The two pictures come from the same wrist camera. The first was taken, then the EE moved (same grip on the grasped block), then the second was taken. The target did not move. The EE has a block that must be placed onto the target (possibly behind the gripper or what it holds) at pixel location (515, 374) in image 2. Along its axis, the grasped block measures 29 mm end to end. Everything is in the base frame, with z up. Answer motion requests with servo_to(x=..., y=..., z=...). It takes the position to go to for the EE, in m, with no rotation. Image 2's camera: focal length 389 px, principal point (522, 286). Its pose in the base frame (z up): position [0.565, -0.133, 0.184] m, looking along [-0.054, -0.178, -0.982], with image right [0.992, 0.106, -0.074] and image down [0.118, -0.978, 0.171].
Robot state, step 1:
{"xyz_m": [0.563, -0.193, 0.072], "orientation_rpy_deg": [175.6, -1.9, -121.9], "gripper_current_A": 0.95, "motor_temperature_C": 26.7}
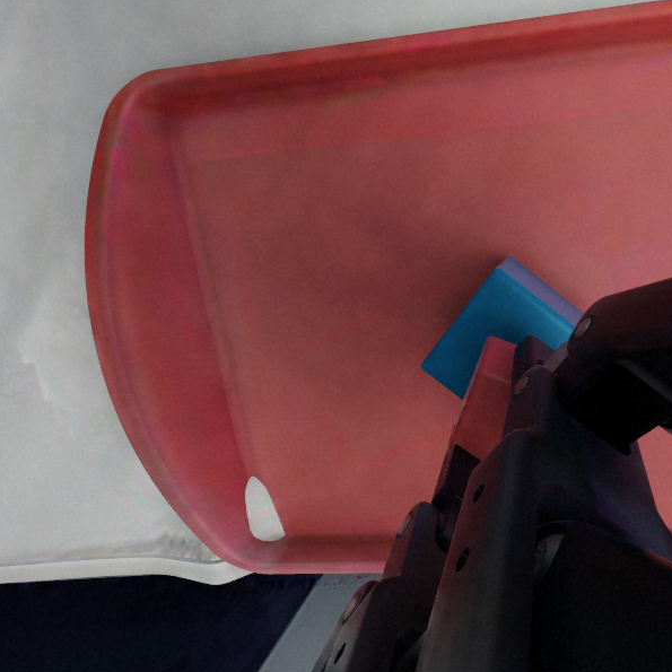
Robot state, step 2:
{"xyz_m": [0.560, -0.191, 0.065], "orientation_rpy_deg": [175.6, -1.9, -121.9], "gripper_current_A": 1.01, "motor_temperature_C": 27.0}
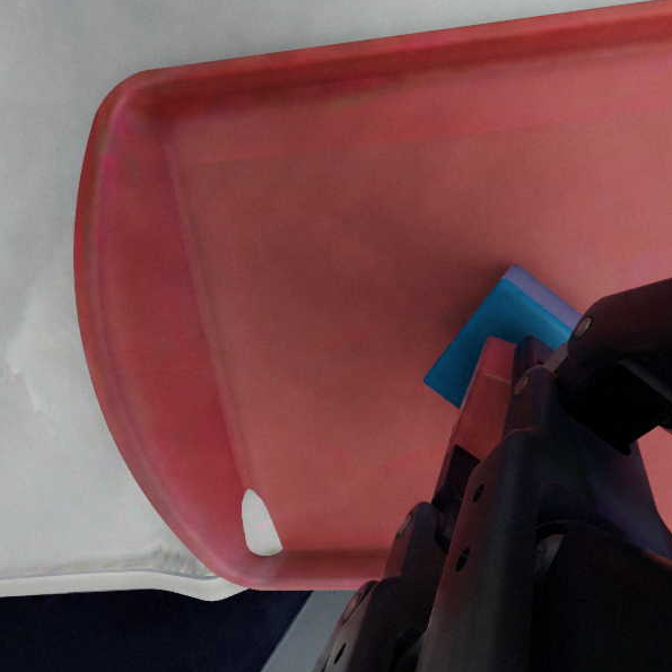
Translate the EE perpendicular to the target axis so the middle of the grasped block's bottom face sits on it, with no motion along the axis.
servo_to(x=0.560, y=-0.188, z=0.065)

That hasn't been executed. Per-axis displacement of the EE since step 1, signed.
[-0.003, 0.002, -0.007]
